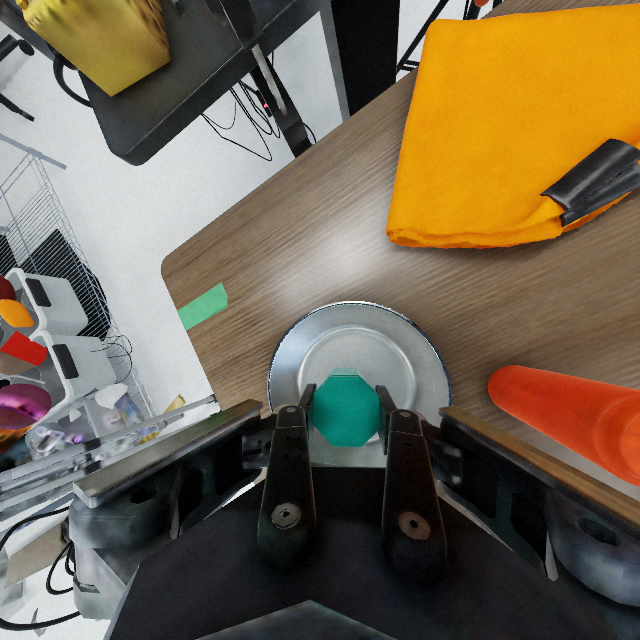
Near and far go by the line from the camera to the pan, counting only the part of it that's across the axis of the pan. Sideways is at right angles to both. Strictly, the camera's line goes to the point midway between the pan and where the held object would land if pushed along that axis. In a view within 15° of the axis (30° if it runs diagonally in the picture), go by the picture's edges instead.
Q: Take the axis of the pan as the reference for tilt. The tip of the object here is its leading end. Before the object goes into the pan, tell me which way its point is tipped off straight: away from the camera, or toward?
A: Away
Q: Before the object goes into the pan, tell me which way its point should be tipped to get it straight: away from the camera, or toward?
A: Toward
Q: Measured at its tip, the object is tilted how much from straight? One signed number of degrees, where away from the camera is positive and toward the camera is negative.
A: +9°
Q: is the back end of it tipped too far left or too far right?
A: right
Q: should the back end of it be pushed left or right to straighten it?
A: left
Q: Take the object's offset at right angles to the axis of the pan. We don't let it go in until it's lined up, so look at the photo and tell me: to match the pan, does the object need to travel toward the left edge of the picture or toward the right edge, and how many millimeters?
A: Toward the right edge, 2.5 mm
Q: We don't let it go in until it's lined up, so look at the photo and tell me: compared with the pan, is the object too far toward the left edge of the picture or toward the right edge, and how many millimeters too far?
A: Toward the left edge, 2.5 mm
